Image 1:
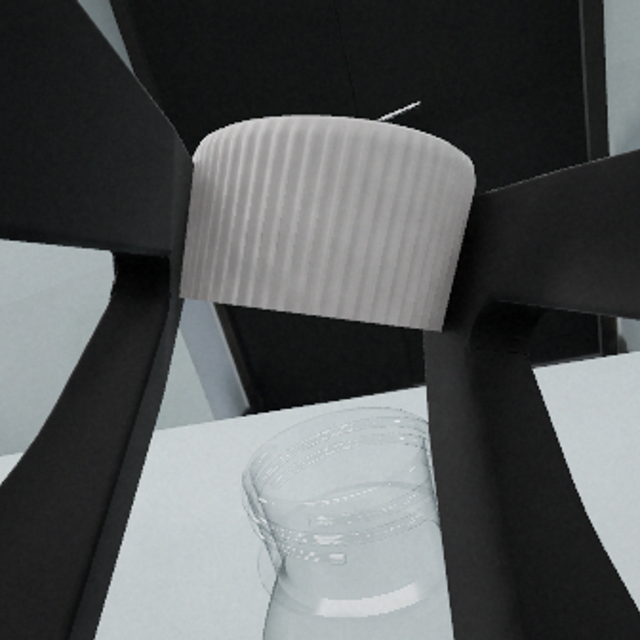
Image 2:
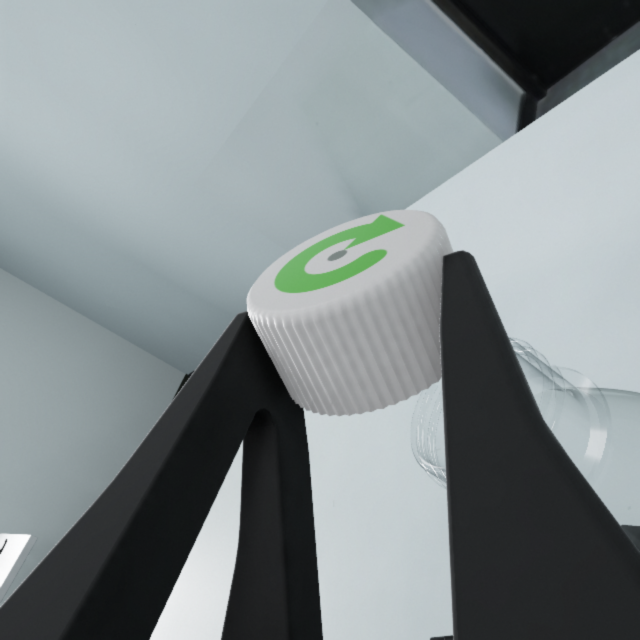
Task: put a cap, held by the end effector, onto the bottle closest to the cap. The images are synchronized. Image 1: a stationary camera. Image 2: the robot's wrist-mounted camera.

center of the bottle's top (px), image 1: (331, 450)
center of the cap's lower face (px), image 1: (303, 313)
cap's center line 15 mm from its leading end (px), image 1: (327, 179)
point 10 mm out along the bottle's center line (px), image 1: (313, 387)
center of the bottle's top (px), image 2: (463, 401)
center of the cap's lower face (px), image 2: (378, 348)
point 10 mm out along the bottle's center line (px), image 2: (421, 372)
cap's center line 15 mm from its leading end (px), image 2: (342, 267)
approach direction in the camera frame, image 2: [0.78, 0.52, 0.33]
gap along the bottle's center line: 20.6 mm
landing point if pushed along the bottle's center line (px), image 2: (469, 410)
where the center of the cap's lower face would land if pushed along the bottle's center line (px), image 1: (343, 456)

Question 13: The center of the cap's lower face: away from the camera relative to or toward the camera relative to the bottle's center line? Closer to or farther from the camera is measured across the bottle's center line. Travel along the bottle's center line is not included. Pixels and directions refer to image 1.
toward

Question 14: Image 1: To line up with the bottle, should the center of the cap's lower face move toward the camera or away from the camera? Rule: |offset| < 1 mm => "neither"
away

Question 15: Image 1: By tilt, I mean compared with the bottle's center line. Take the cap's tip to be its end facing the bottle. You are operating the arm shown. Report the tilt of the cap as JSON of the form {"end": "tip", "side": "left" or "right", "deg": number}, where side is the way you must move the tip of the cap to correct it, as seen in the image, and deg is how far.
{"end": "tip", "side": "right", "deg": 26}

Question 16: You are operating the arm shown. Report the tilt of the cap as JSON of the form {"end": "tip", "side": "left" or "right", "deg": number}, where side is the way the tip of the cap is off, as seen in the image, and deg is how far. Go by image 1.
{"end": "tip", "side": "left", "deg": 26}

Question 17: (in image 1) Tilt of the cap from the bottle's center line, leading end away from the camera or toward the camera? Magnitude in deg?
toward, 13°

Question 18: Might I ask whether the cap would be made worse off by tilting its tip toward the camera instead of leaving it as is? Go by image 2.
No

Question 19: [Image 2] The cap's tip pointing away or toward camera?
away
